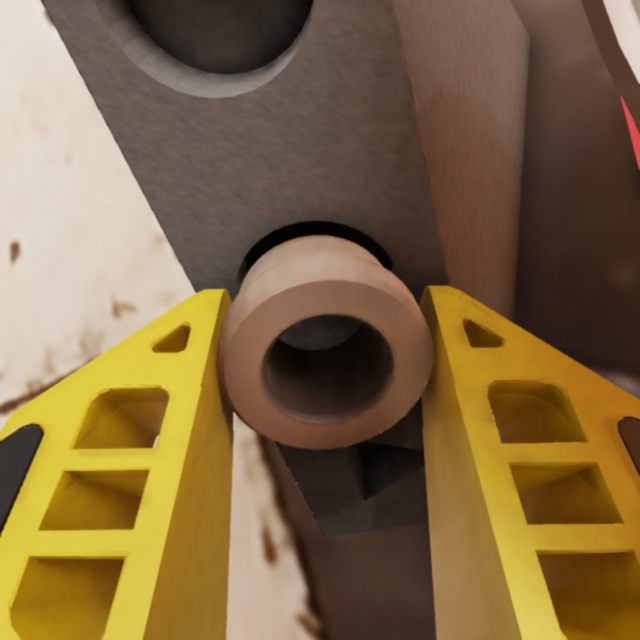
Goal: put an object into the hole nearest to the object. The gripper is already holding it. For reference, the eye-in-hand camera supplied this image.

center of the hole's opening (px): x=317, y=293
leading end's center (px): x=315, y=305
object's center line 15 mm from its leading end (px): x=323, y=347
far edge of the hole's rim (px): x=315, y=353
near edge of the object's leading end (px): x=316, y=232
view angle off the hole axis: 36°
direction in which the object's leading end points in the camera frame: [-0.10, -0.50, 0.86]
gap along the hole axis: 6.5 mm
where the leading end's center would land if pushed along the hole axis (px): x=316, y=285
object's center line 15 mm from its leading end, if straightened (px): x=313, y=357

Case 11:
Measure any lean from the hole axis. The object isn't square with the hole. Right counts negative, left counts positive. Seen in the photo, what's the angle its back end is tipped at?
-6°

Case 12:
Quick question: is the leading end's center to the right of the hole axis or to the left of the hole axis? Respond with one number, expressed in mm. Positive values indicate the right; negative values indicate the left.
-0.3

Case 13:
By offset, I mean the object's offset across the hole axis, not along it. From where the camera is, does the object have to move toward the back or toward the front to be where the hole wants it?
back

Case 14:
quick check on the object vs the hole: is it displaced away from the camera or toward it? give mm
toward the camera, 1.8 mm

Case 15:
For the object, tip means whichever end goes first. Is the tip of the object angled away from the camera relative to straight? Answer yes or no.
yes
